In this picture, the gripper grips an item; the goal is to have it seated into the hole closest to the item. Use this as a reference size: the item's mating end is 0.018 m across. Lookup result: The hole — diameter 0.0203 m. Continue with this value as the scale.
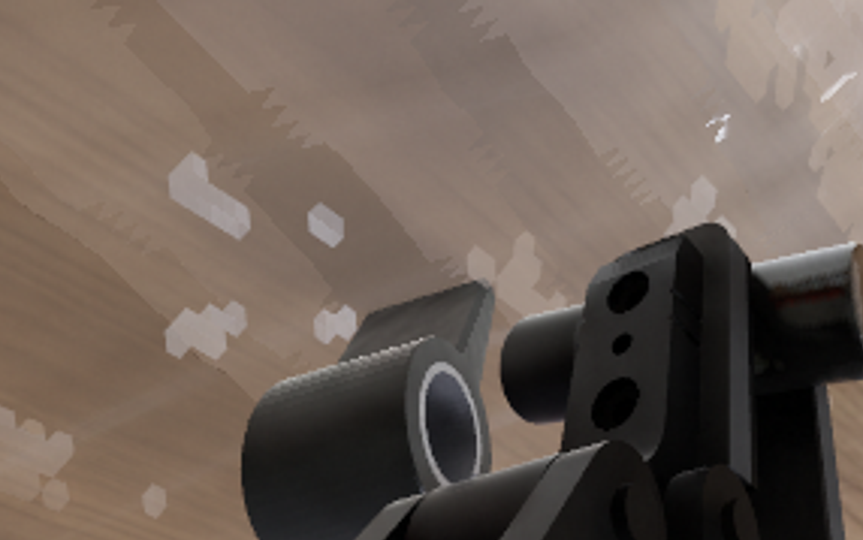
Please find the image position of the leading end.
(533, 370)

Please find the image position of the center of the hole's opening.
(452, 427)

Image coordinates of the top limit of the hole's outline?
(440, 371)

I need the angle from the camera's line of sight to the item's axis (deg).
48.8°

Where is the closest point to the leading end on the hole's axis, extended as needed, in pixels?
(556, 397)

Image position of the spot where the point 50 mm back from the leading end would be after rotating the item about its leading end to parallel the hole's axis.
(814, 286)

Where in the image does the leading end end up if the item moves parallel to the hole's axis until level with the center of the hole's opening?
(424, 402)

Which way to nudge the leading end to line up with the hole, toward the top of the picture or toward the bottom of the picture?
Down

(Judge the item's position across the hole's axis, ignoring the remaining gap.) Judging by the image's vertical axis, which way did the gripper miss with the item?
Up

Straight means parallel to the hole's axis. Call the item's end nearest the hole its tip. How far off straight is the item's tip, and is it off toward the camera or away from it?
22.4°, away from the camera

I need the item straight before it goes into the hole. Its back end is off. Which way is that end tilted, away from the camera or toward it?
Toward the camera.

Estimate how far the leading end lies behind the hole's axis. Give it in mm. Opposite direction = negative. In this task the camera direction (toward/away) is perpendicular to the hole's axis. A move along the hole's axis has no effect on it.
-8.6

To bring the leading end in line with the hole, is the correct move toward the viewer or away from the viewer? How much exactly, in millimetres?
Away, 8.6 mm
